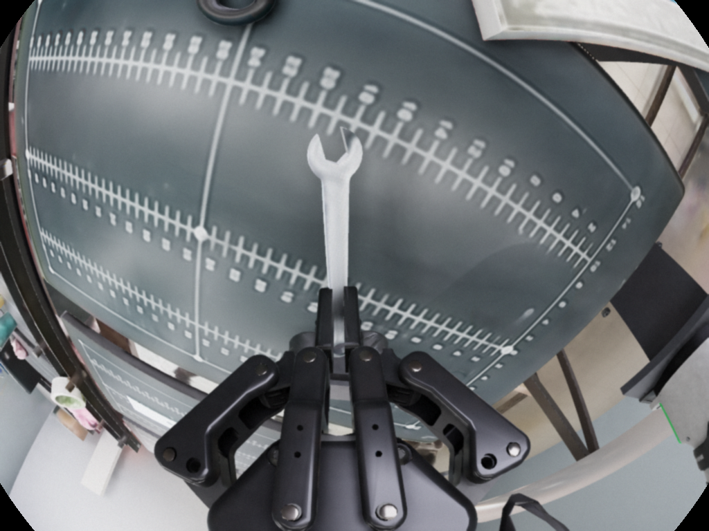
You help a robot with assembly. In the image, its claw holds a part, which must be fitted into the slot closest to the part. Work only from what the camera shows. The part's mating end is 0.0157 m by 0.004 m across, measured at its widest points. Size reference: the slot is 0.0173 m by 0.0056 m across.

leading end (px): (339, 354)
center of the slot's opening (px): (339, 377)
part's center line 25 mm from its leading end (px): (338, 327)
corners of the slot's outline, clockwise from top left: (327, 372), (353, 374), (352, 381), (326, 379)
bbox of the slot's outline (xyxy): [326, 372, 353, 381]
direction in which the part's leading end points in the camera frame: [-0.01, 0.82, 0.57]
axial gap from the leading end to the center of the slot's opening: 21.9 mm
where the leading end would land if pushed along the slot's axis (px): (341, 374)

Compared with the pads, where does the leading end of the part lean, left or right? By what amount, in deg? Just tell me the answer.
0.4° left

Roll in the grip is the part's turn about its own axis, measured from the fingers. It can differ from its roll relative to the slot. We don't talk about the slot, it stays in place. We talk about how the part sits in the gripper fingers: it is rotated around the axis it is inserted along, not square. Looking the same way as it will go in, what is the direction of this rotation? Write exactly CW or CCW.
CCW

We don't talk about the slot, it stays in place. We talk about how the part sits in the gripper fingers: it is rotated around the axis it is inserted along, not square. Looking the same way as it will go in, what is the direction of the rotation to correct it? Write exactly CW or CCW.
CW

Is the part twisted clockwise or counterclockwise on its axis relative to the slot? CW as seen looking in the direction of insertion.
counterclockwise

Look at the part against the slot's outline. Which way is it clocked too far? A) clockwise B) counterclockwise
B

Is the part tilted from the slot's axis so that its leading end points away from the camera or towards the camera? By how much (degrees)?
1.3° away
